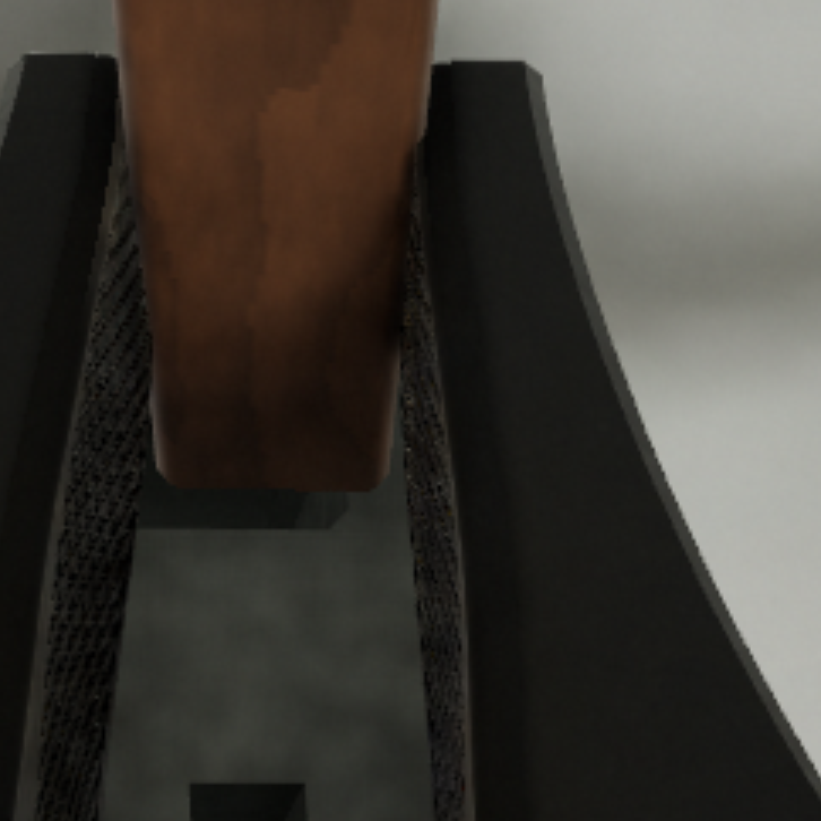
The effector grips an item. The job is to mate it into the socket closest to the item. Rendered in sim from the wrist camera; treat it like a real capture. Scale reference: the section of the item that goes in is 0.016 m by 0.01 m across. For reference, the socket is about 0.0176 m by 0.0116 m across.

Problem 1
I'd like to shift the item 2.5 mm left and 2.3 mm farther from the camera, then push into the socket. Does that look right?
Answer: Not yet. Tilt the item's rear end 8° right and 3° farther from the camera, pivoting on its leading end. Roll it 5° counterclockwise, as seen from its rear end. Then make that move, and slide it straight in.

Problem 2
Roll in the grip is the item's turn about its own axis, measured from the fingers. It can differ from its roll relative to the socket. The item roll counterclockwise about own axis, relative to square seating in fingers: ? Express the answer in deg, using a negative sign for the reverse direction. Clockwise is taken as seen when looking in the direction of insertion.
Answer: 0

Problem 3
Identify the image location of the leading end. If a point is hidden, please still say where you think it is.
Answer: (273, 432)

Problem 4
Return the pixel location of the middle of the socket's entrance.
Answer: (228, 457)

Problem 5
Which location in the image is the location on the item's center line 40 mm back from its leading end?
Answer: (275, 127)

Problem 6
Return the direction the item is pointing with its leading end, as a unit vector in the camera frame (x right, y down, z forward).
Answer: [0.07, 0.44, 0.89]

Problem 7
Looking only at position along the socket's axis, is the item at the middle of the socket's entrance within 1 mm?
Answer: no

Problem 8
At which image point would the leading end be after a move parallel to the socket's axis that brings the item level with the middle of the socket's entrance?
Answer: (251, 494)
